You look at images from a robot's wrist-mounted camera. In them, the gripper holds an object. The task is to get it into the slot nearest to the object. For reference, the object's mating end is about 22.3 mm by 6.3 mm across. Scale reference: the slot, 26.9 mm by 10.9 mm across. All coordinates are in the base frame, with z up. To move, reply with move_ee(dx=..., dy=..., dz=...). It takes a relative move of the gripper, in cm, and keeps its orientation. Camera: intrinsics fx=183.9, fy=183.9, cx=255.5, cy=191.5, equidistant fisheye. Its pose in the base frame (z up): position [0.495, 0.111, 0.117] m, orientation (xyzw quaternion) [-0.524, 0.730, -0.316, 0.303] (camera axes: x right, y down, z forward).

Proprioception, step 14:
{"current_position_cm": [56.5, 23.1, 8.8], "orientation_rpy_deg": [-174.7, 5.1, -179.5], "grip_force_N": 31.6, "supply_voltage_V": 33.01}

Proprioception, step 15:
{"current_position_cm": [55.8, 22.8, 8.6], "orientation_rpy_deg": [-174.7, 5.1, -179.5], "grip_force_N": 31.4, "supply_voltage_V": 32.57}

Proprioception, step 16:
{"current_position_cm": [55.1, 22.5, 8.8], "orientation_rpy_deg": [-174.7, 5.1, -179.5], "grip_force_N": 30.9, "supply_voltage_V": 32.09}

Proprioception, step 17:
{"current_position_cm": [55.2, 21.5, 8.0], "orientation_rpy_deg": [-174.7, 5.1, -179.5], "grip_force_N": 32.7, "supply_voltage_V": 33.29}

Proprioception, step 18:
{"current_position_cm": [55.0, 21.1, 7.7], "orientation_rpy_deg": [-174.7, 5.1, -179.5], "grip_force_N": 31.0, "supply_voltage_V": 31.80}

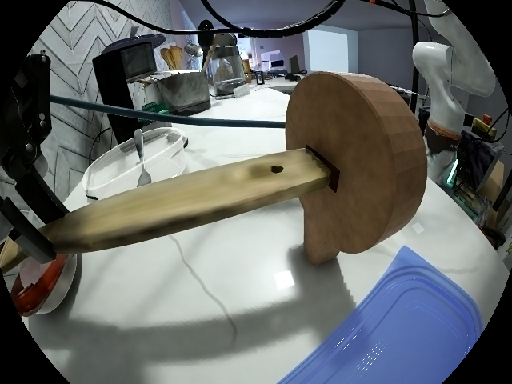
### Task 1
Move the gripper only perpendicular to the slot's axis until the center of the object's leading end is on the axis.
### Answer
move_ee(dx=0.2, dy=0.0, dz=-0.2)

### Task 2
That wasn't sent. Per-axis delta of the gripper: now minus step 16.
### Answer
[-0.1, -1.4, -1.1]

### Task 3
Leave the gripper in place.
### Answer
move_ee(dx=0.0, dy=0.0, dz=0.0)

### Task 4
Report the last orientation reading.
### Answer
[-174.7, 5.1, -179.5]
